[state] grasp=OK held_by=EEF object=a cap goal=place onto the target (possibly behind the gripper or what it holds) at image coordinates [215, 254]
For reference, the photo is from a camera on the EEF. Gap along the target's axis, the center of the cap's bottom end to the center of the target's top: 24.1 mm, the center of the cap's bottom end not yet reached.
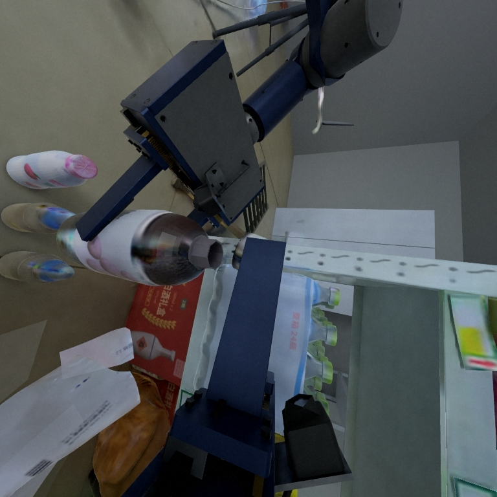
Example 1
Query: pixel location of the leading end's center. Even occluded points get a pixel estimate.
[242, 250]
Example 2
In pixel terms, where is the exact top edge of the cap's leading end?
[250, 232]
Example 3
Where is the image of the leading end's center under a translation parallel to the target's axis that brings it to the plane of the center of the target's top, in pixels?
[217, 247]
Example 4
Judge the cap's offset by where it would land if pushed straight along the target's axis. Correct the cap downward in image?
Yes
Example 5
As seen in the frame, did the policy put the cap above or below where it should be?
Above
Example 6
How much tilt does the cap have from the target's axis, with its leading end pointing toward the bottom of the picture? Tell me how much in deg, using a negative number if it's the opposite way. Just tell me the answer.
-16
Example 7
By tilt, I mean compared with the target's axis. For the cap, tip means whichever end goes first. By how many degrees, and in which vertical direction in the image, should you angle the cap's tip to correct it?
16° down
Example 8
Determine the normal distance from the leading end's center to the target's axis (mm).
6
